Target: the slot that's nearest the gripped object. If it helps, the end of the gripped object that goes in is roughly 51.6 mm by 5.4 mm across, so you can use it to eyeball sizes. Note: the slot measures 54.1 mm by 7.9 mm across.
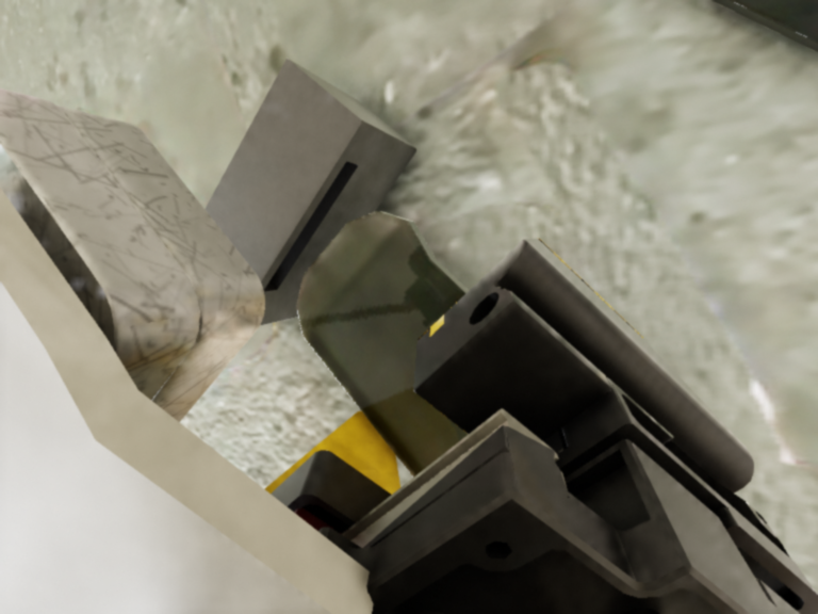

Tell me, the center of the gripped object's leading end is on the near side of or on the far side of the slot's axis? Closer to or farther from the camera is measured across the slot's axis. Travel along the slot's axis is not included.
Far side

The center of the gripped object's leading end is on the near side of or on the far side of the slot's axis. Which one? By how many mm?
Far side, 5.2 mm

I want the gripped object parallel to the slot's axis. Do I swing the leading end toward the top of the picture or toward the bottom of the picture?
Down
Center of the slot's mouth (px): [309, 230]
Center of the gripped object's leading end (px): [326, 249]
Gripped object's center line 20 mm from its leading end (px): [363, 291]
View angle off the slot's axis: 63 degrees
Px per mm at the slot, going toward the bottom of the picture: 3.0

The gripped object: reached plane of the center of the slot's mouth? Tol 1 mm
No
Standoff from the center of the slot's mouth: 7.1 mm
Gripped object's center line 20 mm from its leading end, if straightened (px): [367, 287]
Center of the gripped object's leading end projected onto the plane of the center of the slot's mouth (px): [312, 236]
